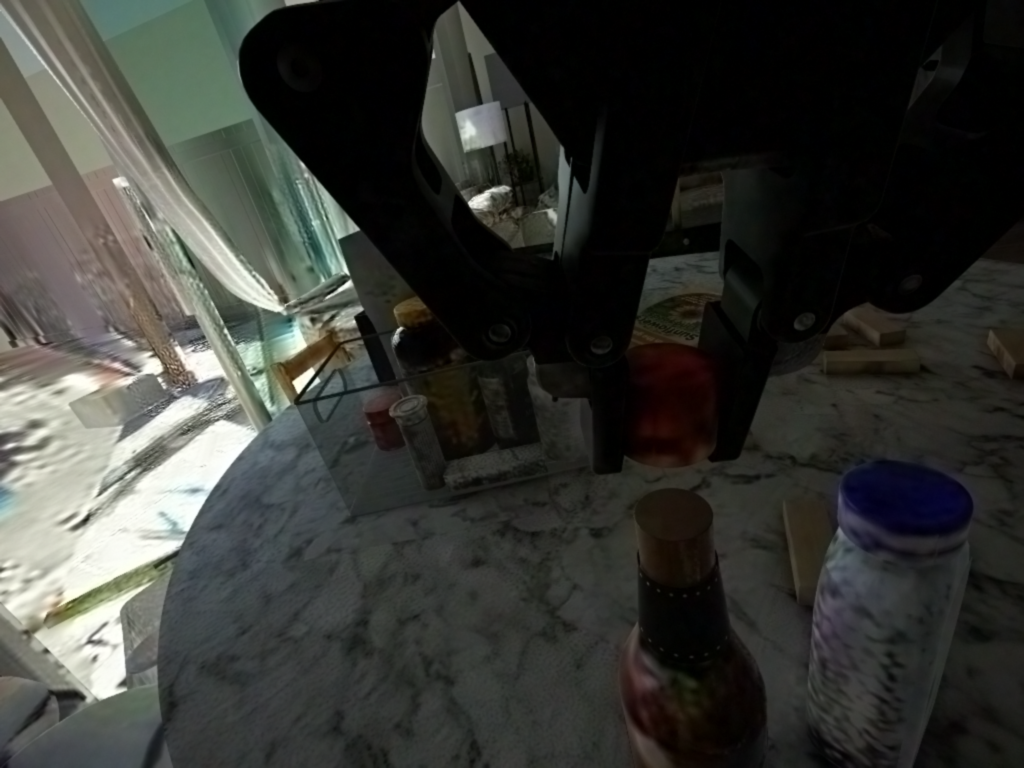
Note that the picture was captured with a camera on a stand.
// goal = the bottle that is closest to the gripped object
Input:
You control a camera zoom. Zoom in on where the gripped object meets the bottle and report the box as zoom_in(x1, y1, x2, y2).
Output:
zoom_in(510, 340, 780, 610)
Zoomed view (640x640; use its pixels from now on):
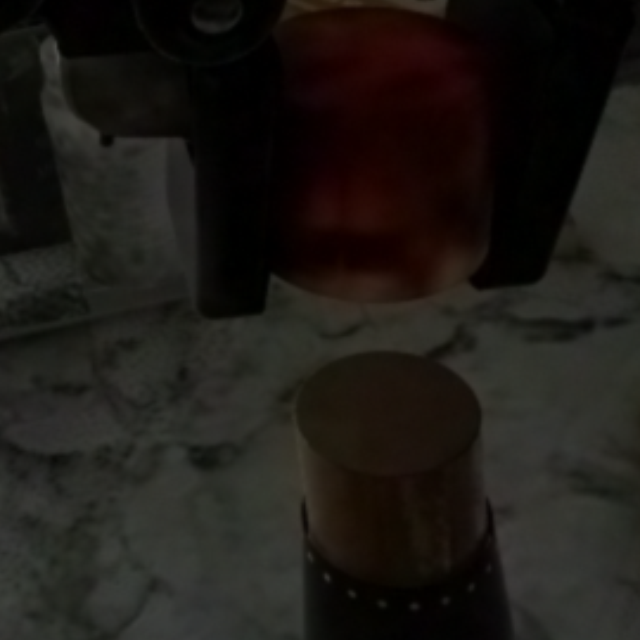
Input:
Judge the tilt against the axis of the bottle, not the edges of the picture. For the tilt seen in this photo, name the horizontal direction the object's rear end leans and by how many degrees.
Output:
Right, 6°
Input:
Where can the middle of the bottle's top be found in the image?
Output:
[384, 408]
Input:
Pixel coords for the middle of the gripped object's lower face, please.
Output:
[361, 227]
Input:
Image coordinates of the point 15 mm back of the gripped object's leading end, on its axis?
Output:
[366, 108]
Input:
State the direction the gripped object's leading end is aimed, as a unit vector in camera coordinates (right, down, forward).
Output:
[0.12, 0.87, 0.49]
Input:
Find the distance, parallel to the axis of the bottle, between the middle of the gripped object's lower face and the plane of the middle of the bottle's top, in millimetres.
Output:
26 mm
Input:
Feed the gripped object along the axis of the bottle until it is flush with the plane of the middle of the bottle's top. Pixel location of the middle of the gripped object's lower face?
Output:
[379, 409]
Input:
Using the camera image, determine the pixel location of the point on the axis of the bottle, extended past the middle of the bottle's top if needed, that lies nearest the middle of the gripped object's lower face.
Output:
[366, 226]
